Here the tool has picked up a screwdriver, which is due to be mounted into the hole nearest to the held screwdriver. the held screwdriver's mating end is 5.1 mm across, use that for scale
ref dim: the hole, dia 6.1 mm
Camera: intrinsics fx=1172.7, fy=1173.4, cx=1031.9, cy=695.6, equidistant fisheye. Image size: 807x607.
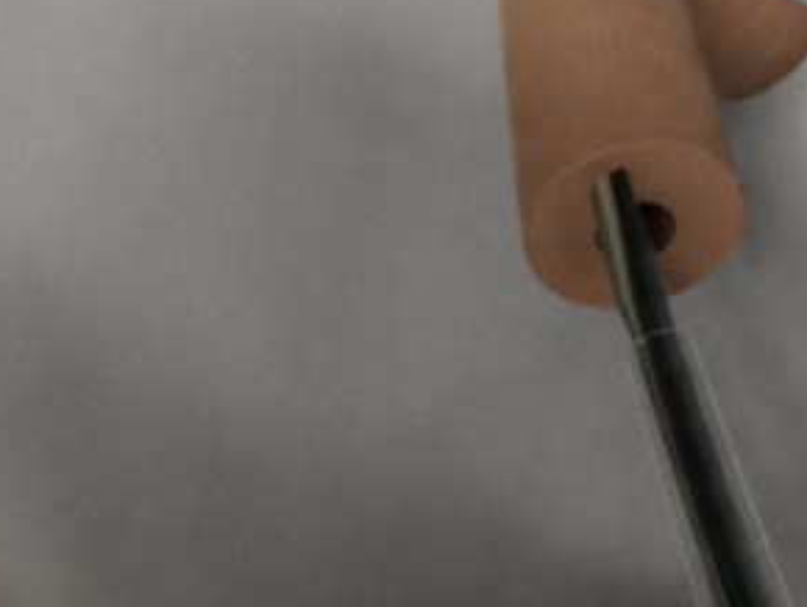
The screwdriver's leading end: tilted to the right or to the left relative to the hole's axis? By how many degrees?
4° left
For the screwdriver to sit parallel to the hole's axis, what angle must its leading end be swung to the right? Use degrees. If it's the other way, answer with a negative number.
4
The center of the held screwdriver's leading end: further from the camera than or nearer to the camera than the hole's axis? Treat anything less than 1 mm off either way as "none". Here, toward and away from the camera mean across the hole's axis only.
nearer
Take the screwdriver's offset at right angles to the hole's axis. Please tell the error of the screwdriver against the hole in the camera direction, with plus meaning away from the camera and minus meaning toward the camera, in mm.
-8 mm
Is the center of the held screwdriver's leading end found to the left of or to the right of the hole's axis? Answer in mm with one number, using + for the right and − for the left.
-1
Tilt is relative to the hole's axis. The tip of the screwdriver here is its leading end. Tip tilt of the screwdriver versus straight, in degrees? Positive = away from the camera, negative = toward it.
-14°
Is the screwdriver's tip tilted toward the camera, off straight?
Yes.
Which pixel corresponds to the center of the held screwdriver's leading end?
(606, 177)
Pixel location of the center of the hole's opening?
(635, 232)
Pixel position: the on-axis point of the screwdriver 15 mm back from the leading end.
(664, 364)
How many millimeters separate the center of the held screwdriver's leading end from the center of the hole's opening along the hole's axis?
2 mm
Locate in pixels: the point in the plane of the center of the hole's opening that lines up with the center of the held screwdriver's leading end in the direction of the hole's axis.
(603, 162)
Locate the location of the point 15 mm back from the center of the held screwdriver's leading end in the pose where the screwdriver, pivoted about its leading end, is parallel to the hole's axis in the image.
(639, 339)
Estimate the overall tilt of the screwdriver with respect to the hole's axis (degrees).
15
